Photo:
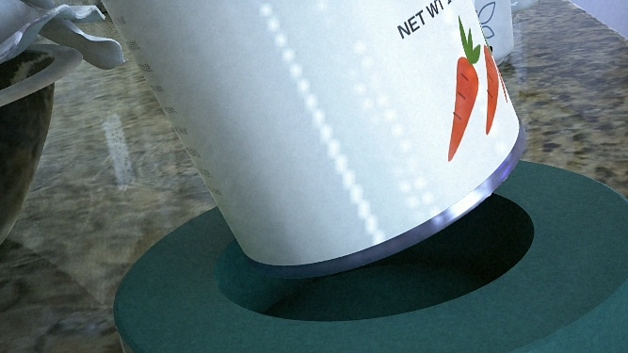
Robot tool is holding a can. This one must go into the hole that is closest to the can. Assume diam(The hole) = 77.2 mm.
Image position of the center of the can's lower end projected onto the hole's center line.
(363,200)
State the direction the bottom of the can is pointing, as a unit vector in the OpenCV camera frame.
[0.43, 0.83, 0.36]
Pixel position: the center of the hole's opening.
(370,241)
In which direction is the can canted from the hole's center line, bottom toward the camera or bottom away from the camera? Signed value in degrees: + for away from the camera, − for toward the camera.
3
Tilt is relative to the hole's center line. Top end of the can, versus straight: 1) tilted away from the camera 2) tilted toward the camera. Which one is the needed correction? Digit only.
1
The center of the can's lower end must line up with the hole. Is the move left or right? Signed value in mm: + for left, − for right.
4.1
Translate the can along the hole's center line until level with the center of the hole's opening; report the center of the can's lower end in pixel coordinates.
(384,226)
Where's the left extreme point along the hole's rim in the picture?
(215,265)
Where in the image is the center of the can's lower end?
(378,186)
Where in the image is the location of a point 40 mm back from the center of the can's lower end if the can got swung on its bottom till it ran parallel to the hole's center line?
(353,25)
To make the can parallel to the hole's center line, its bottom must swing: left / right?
left
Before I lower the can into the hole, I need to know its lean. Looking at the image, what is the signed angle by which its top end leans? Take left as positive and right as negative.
15°
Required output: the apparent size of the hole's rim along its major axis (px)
322 px
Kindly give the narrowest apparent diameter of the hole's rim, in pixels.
130 px
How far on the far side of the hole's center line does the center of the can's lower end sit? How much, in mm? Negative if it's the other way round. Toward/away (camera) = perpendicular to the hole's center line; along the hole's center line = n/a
7.8
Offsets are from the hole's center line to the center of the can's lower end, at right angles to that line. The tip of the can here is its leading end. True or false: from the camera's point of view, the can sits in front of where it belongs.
False
